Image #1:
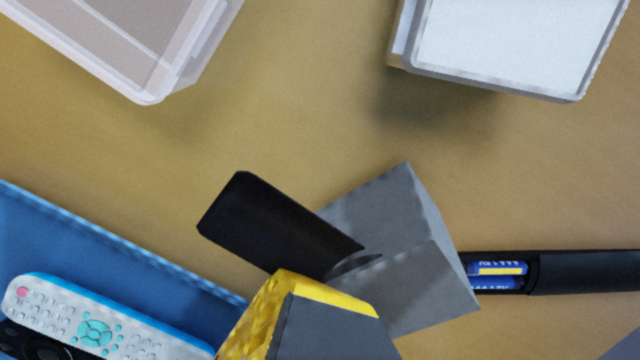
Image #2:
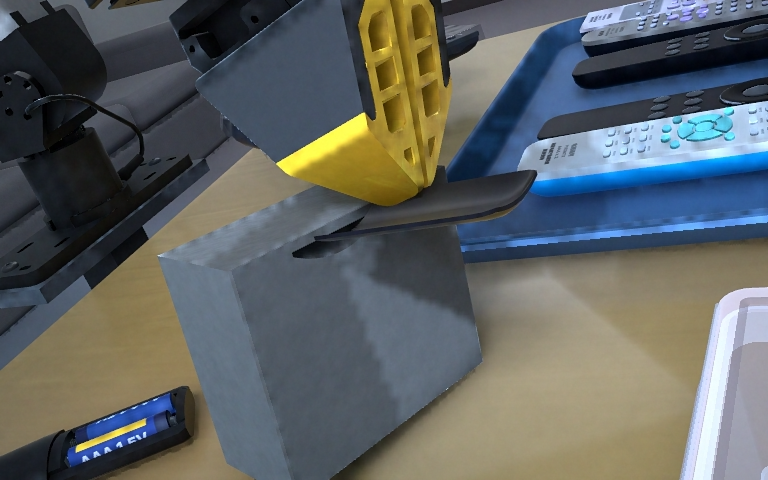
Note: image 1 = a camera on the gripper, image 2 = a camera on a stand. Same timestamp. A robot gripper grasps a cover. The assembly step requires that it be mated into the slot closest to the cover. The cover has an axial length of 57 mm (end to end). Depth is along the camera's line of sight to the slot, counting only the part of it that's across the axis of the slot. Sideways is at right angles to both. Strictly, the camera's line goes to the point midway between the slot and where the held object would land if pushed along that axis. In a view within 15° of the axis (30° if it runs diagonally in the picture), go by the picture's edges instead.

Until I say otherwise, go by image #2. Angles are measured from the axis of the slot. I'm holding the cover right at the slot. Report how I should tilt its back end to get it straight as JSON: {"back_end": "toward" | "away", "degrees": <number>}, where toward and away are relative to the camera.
{"back_end": "toward", "degrees": 11}
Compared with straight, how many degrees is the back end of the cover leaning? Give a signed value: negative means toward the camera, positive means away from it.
+11°
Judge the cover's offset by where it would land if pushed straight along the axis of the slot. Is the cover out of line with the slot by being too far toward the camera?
Yes
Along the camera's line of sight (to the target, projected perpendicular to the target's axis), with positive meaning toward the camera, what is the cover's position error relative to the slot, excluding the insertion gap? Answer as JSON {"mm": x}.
{"mm": 1.9}
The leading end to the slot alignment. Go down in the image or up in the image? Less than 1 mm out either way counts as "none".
down
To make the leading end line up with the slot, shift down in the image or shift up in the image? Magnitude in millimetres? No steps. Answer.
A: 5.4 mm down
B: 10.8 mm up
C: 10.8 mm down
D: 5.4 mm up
A
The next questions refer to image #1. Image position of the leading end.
[335, 268]
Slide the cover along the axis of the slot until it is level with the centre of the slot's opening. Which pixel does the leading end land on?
[343, 277]
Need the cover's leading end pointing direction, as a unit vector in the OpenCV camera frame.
[0.79, 0.55, 0.28]
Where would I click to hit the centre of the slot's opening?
[345, 267]
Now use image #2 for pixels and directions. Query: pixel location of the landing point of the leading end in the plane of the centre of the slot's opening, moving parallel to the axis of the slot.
[337, 222]
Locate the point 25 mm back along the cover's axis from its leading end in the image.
[418, 213]
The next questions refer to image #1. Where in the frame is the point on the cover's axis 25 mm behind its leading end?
[287, 239]
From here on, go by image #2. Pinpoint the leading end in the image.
[349, 223]
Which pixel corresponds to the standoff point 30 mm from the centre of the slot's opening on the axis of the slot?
[407, 249]
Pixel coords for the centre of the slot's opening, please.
[340, 240]
